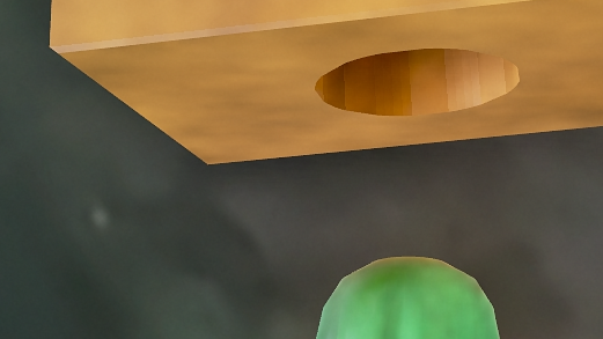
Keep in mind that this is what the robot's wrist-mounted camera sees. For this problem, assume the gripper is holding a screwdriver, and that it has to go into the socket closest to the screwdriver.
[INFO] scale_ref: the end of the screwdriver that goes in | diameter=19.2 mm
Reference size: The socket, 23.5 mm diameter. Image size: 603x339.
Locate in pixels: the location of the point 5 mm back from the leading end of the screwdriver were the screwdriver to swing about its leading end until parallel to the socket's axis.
(411, 309)
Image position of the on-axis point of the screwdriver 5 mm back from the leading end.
(408, 308)
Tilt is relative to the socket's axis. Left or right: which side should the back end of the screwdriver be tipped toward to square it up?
Right
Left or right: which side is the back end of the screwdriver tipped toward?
Left
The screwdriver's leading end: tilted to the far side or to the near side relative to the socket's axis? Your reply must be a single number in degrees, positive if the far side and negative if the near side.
4.2
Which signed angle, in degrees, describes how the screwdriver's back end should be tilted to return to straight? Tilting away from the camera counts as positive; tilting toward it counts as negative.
+4.2°
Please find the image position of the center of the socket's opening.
(417, 85)
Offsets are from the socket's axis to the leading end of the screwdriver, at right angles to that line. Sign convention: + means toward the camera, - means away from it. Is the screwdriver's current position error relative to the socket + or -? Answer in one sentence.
The error is +.
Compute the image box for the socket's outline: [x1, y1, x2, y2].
[314, 48, 519, 115]
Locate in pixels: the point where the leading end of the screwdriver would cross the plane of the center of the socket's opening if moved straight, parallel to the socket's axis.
(396, 76)
